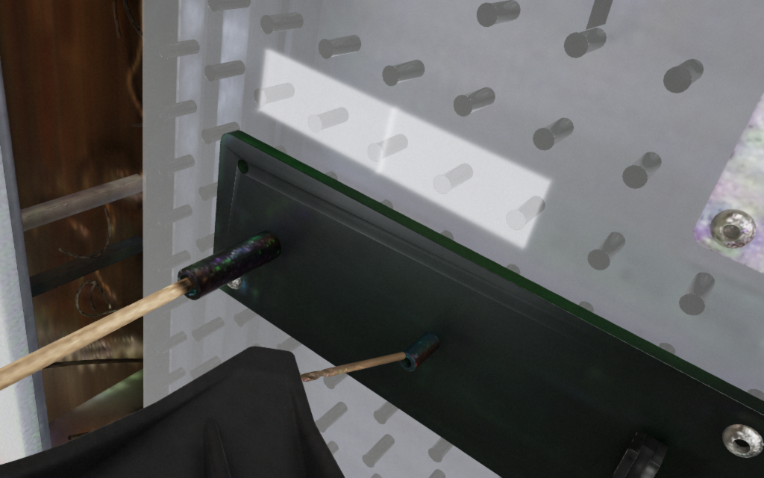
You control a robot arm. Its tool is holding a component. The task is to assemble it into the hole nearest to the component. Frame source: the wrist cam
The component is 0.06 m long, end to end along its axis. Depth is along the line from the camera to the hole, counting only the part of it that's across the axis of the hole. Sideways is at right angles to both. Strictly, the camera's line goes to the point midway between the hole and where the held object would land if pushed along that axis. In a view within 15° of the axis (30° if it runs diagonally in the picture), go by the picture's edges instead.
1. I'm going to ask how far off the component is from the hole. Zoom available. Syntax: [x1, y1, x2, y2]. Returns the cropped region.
[310, 290, 450, 430]
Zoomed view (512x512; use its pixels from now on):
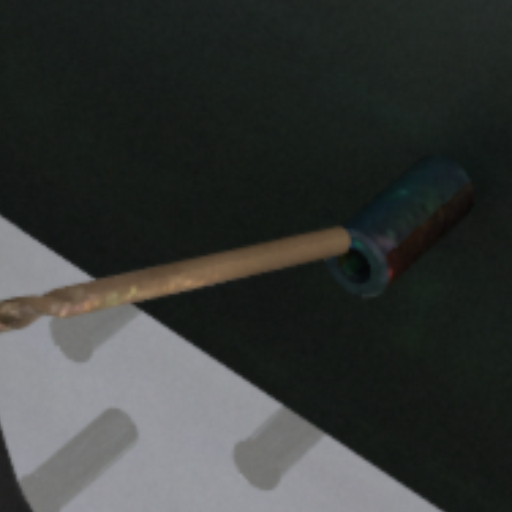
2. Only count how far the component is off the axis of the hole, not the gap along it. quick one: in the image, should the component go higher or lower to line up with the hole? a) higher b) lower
b
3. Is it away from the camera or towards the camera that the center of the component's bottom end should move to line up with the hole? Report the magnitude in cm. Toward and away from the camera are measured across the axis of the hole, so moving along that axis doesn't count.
away, 0.27 cm
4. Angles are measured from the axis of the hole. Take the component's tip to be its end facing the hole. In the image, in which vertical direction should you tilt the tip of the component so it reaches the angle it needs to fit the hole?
Up
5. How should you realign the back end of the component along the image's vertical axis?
Tilt it down
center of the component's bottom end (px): [342, 239]
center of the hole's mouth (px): [354, 265]
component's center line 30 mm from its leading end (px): [59, 304]
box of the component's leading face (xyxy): [332, 226, 351, 253]
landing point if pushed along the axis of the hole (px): [353, 229]
